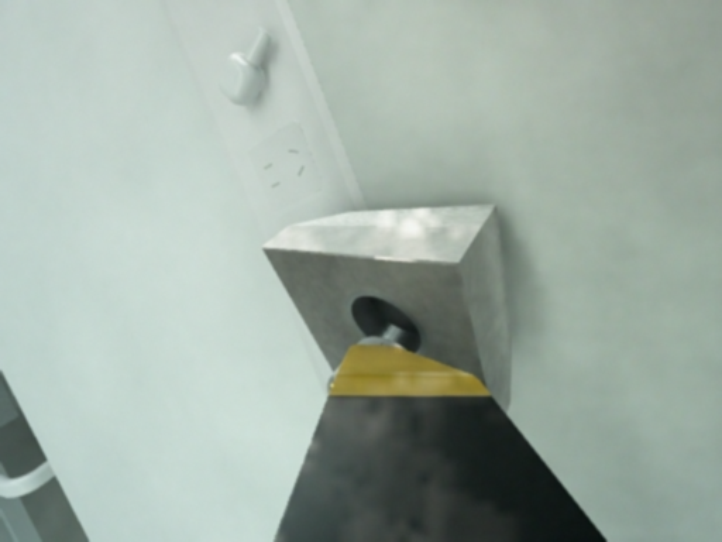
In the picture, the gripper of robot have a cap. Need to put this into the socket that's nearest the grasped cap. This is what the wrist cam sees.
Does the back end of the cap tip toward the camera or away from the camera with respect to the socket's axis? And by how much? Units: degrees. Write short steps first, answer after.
If it were straight, the cap would be seen about 64° from end-on
It's seen about 55° from end-on
Its back end leans 64 - 55 = 9° toward the camera, so its leading end points away from the camera
Final answer: Toward, 9°
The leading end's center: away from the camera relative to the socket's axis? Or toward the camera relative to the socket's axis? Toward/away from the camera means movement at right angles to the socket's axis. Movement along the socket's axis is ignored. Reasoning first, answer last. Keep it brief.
Leading end at [389, 364], socket at [384, 326]
Gap along the axis ≈ 9.3 mm
Pushed straight in, it lands at [401, 345]
Its miss has a component of 5.2 px away from the camera
Scale that way ≈ 1.38 px/mm
Offset = 5.2 / 1.38 = 3.8 mm
Final answer: Away
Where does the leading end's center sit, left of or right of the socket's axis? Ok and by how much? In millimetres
Right, 9.0 mm
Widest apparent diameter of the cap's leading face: 77 px
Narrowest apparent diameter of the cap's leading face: 44 px
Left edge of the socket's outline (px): [352, 303]
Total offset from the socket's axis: 9.8 mm
